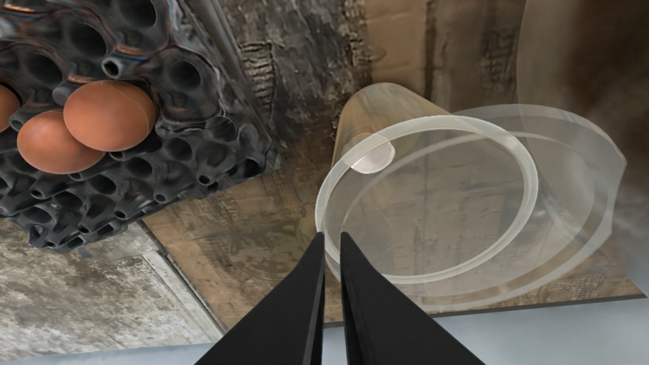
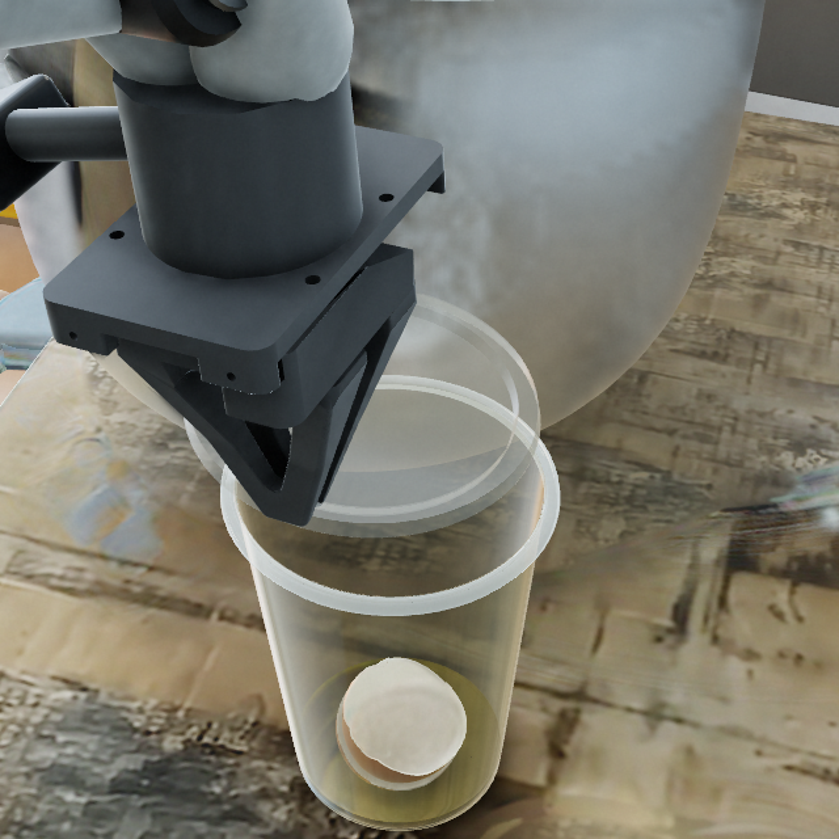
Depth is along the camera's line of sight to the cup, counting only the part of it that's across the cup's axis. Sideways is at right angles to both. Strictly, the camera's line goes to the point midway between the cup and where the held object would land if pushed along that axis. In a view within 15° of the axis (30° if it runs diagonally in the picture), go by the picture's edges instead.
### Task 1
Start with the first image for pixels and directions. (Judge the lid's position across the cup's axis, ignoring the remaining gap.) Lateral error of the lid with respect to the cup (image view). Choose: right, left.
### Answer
Right
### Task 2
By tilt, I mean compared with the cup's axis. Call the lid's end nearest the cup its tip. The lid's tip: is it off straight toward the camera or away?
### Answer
Toward, by 3°.
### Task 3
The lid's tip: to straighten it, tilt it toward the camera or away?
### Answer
Away, by 3°.
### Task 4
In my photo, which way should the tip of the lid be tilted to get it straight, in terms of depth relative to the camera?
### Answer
Away from the camera
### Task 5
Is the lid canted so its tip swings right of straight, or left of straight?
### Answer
Right
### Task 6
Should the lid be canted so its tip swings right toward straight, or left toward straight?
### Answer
Left
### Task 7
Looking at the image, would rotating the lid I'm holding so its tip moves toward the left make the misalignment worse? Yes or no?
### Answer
No
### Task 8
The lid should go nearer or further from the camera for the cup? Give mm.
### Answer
Further, 8.5 mm.
